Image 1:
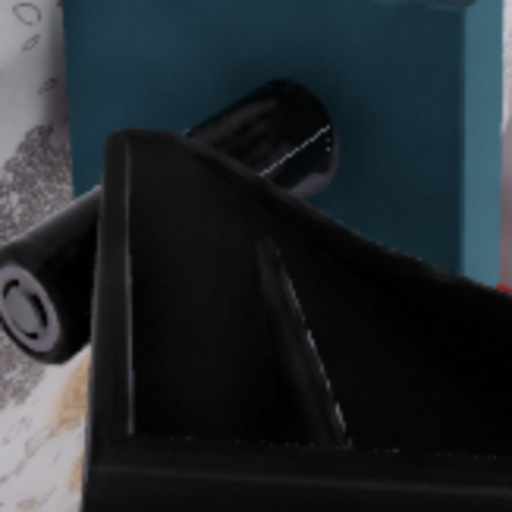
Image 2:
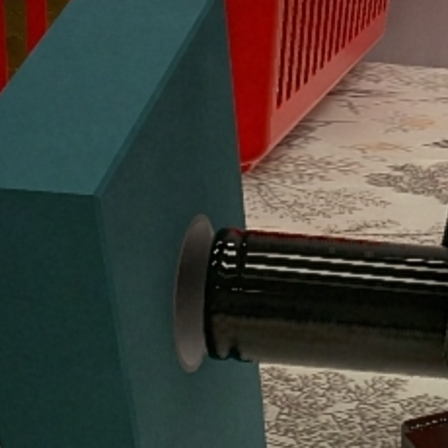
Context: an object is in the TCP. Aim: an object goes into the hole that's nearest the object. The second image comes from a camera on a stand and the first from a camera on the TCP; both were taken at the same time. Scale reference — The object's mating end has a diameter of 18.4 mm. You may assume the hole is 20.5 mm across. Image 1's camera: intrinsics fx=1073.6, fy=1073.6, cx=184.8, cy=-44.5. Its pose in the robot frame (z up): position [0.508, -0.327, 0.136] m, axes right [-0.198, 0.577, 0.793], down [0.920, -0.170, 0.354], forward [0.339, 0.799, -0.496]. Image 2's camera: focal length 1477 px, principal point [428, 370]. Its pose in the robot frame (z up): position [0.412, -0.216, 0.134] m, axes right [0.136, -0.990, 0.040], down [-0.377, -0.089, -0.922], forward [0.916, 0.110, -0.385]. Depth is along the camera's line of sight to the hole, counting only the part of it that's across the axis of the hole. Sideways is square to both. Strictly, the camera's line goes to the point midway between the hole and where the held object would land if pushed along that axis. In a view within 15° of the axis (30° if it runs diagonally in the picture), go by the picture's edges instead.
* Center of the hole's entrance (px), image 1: [285, 139]
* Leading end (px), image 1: [294, 123]
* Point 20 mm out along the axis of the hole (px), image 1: [228, 174]
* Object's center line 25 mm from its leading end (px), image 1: [209, 181]
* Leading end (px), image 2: [210, 292]
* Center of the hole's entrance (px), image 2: [196, 293]
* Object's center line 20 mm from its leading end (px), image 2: [354, 305]
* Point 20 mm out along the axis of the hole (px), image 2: [333, 305]
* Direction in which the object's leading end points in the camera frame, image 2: [-1.00, -0.09, -0.04]
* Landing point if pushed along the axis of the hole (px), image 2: [183, 290]
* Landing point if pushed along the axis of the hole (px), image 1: [305, 117]
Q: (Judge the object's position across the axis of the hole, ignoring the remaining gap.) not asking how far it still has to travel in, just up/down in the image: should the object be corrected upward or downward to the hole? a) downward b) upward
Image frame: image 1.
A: a
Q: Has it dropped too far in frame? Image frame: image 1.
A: No
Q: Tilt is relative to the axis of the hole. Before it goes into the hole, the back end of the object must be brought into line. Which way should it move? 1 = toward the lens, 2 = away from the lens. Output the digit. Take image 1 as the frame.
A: 1
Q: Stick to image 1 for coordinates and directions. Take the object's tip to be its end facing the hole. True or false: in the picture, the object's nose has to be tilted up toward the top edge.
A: False
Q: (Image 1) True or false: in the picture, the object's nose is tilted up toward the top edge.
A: True
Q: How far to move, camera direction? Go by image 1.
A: 6.6 mm away from the camera.
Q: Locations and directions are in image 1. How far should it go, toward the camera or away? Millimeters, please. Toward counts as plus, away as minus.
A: -6.6 mm
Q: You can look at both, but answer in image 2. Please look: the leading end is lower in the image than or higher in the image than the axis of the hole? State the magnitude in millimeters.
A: 0.3 mm higher
